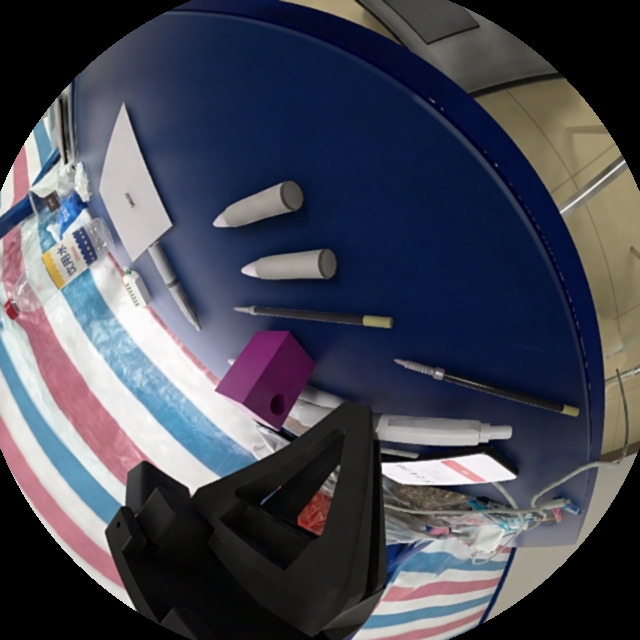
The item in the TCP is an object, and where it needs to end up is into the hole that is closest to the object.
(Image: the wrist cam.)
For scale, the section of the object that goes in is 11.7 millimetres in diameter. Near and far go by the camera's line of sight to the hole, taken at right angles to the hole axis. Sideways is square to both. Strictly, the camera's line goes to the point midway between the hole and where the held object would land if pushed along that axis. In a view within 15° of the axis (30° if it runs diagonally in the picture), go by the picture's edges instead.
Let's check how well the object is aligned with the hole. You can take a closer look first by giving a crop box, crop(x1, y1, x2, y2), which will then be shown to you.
crop(240, 360, 340, 460)
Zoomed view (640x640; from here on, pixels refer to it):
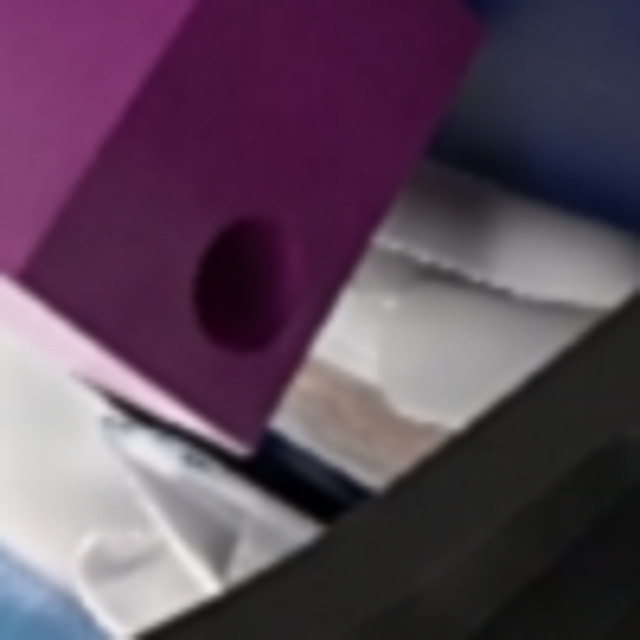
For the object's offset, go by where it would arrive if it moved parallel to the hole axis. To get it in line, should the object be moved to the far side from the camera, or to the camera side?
To the camera side, 2.0 mm.
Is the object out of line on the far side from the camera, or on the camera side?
On the far side from the camera, 2.0 mm.
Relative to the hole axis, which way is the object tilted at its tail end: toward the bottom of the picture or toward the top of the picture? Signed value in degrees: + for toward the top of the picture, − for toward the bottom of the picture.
+4
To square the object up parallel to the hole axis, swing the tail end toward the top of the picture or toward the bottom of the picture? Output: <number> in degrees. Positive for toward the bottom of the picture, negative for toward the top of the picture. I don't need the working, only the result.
+4
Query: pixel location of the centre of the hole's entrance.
(250, 285)
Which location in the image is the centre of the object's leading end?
(421, 349)
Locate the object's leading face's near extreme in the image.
(379, 336)
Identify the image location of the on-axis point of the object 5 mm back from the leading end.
(471, 359)
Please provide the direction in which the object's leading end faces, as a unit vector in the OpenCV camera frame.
[-0.81, 0.08, 0.57]
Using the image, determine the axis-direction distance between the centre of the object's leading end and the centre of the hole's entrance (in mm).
19.6 mm
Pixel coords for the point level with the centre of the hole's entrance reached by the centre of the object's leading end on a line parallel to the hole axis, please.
(262, 298)
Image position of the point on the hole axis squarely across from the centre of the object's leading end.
(409, 335)
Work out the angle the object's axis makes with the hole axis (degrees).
5 deg
